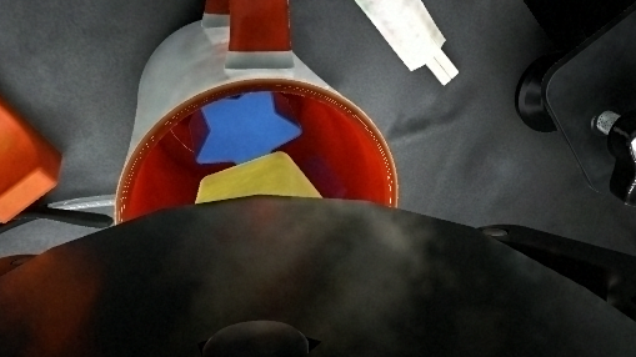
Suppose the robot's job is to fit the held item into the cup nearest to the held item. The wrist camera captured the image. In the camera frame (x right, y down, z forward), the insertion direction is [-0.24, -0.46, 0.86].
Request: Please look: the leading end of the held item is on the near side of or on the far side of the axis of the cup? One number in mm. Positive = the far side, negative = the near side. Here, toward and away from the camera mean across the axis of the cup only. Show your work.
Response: Leading end at [263, 216], cup at [263, 216]
Gap along the axis ≈ 12.2 mm
Pushed straight in, it lands at [256, 197]
Its miss has a component of 20.1 px to the near side
Scale that way ≈ 2.78 px/mm
Offset = 20.1 / 2.78 = 7.2 mm
=> -7.2
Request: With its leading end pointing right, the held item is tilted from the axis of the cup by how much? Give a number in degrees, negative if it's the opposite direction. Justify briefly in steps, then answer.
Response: Leading end at [263, 216]
10 mm back along its center line: [262, 229]
If it were straight, that would be at [268, 233]
The difference has a component of 4.3 px left
At about 3.55 px/mm, that's 4.3 / 3.55 = 1.2 mm
Its rear end leans asin(1.2 / 10) = 7° that way, so its leading end points right
=> 7
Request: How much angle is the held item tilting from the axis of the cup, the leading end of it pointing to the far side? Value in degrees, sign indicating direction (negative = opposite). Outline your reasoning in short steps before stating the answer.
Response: Leading end at [263, 216]
10 mm back along its center line: [262, 229]
If it were straight, that would be at [268, 233]
The difference has a component of 5.0 px to the near side
At about 3.01 px/mm, that's 5.0 / 3.01 = 1.7 mm
Its rear end leans asin(1.7 / 10) = 10° that way, so its leading end points to the far side
=> 10
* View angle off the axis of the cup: 30°
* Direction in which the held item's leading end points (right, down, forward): [-0.09, -0.35, 0.93]
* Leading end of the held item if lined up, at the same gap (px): [270, 235]
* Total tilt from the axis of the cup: 12°
